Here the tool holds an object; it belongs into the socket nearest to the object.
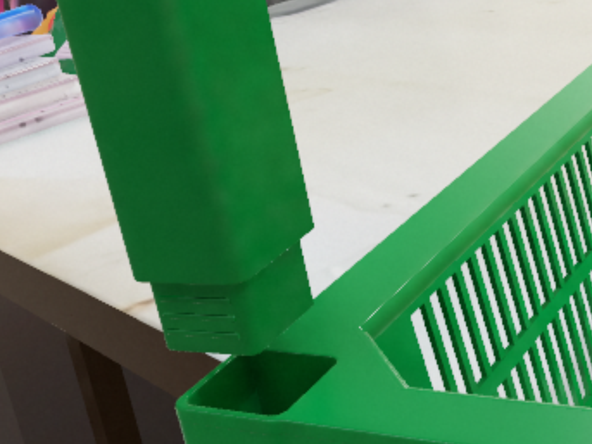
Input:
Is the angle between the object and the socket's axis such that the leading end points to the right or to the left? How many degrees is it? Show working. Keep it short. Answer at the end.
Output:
Leading end at (239, 327)
30 mm back along its center line: (188, 121)
If it were straight, that would be at (191, 121)
The difference has a component of 3.5 px to the left
At about 7.7 px/mm, that's 3.5 / 7.7 = 0.5 mm
Its upper end leans asin(0.5 / 30) = 1° that way, so its leading end points to the right
Answer: right, 1 degree

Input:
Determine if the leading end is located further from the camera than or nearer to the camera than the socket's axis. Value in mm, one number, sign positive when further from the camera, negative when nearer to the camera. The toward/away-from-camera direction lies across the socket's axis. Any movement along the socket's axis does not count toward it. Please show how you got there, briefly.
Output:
Leading end at (239, 327), socket at (262, 381)
Gap along the axis ≈ 6.1 mm
Pushed straight in, it lands at (248, 366)
Its miss has a component of 17.1 px further from the camera
Scale that way ≈ 3.15 px/mm
Offset = 17.1 / 3.15 = 5.4 mm
Answer: 5.4
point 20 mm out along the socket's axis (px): (231, 246)
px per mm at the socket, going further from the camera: 3.2
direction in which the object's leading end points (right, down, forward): [0.21, 0.91, 0.35]
